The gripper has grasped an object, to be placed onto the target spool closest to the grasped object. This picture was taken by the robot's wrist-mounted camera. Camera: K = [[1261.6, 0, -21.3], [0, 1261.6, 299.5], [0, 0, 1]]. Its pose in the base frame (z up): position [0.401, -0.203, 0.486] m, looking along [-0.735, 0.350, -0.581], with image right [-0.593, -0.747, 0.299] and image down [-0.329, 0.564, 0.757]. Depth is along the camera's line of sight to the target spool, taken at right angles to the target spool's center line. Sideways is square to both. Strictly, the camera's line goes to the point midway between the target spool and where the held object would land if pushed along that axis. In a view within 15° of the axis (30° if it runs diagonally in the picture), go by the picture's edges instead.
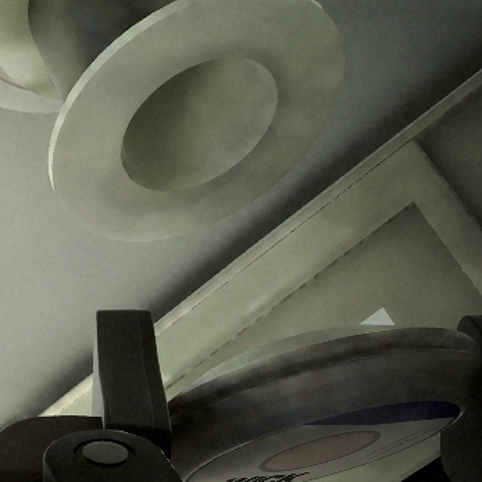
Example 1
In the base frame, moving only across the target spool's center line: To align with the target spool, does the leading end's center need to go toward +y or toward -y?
-y

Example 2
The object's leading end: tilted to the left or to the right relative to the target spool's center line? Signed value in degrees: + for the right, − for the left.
11

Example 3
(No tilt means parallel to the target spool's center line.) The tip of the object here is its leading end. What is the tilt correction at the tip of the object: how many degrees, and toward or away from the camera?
11° away from the camera

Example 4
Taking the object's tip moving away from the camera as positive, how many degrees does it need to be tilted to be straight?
11°

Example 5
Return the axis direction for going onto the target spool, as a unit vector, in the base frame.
[0.00, 0.00, -1.00]

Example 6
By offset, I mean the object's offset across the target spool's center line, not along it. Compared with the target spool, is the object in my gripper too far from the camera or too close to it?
It's too far from the camera.

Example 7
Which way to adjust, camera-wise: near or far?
Near.

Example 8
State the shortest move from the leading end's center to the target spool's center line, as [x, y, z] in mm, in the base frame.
[10.2, -7.3, 0.0]
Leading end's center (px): x=291, y=367
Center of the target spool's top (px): x=201, y=128
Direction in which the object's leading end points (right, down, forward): [-0.21, -0.91, 0.37]
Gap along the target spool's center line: 32 mm
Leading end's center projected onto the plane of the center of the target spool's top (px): x=192, y=191
